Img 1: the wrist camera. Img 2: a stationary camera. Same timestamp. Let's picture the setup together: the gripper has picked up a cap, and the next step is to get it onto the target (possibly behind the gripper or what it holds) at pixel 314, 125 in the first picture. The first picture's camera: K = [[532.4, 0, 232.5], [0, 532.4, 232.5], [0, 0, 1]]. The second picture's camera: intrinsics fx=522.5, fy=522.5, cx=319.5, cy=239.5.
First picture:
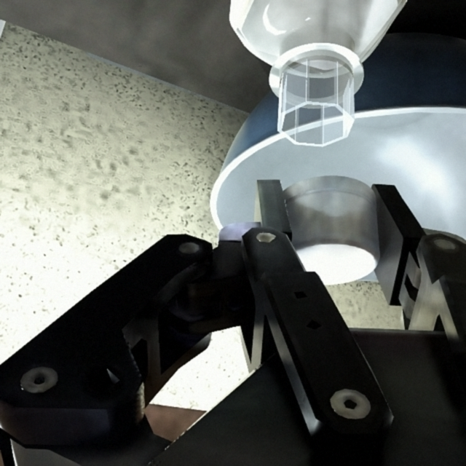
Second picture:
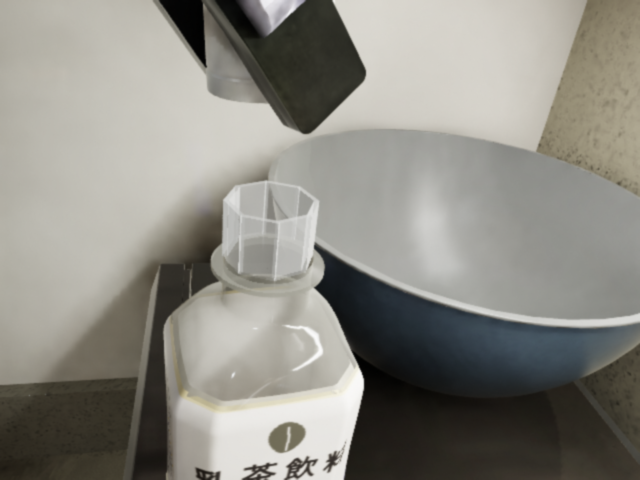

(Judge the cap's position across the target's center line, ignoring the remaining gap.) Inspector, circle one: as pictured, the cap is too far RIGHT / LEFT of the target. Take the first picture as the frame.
Right
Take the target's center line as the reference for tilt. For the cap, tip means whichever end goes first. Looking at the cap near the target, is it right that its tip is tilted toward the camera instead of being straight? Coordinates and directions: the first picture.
No
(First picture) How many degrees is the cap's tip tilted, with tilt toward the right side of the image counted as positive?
-4°
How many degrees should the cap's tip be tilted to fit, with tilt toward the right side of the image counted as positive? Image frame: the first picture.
4°
